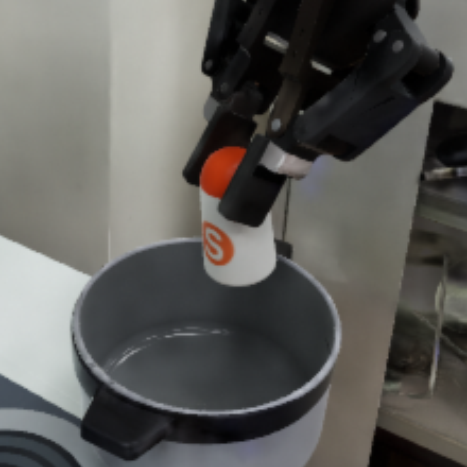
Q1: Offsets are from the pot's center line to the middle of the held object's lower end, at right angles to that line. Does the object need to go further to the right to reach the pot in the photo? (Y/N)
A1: N
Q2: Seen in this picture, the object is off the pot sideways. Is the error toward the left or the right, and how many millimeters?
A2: Toward the right, 14.2 mm
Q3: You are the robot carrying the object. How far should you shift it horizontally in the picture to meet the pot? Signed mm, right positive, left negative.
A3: -14.2 mm
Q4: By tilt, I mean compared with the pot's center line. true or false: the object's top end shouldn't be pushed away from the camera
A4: false
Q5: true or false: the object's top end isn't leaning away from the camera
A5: true
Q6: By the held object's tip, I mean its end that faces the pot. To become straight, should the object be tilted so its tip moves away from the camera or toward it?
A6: It should be tilted so its tip moves toward the camera.
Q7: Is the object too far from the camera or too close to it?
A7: Too far from the camera, by 6.1 mm.
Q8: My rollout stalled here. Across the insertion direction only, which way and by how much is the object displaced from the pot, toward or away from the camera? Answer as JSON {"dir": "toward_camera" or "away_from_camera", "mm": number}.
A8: {"dir": "away_from_camera", "mm": 6.1}
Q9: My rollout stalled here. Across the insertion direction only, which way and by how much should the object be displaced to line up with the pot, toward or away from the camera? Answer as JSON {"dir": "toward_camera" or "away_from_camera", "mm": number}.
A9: {"dir": "toward_camera", "mm": 6.1}
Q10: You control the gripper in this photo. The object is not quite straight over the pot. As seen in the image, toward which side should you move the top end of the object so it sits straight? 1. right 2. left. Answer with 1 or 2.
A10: 1
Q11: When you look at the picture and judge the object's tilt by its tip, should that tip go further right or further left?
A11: The tip should go further left.
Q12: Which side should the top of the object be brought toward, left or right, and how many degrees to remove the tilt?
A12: Right, 7°
